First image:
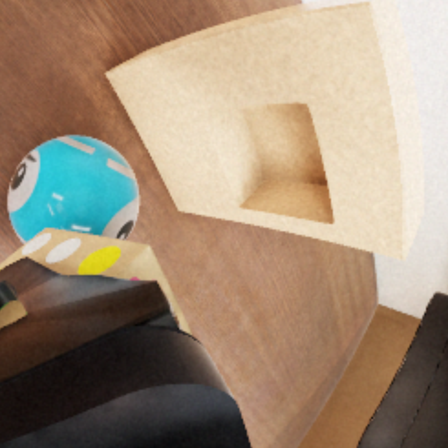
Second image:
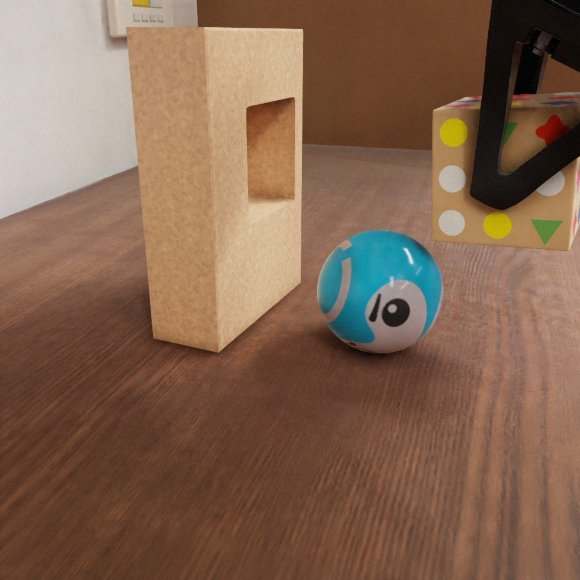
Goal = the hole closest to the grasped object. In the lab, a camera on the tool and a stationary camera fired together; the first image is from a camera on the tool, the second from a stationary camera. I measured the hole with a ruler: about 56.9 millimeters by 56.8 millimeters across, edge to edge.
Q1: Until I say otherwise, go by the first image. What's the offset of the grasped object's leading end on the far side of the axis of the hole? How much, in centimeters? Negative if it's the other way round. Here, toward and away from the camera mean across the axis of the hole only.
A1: -0.54

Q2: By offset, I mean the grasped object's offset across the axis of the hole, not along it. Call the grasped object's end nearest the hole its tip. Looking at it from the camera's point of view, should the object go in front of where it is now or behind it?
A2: behind

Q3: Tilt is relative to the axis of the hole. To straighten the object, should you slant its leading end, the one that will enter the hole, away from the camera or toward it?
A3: toward

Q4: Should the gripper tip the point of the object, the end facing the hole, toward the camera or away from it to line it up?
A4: Toward the camera

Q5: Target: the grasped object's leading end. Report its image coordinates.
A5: x=128, y=301

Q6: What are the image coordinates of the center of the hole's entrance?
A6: x=267, y=164

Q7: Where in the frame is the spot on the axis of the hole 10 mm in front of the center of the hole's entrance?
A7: x=256, y=175

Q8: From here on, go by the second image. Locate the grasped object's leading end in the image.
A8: x=447, y=166

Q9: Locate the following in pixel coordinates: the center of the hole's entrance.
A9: x=272, y=158

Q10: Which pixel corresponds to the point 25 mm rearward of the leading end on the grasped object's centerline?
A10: x=504, y=166

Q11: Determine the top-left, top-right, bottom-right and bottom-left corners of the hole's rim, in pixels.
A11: x=245, y=106, x=295, y=96, x=294, y=200, x=248, y=226

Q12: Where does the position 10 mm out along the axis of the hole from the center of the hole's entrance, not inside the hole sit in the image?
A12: x=290, y=160

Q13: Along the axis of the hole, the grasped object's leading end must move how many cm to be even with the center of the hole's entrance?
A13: 8.93 cm

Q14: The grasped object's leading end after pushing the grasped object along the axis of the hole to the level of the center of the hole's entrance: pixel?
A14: x=270, y=151

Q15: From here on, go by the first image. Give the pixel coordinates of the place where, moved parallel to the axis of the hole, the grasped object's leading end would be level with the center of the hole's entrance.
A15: x=273, y=158

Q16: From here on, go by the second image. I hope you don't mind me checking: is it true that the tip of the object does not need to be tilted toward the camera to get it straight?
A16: No

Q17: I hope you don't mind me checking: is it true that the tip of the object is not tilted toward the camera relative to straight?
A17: Yes

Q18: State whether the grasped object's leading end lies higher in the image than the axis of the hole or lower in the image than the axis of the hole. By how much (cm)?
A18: 0.34 cm higher

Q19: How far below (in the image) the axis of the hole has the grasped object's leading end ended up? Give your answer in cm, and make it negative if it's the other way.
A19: -0.34
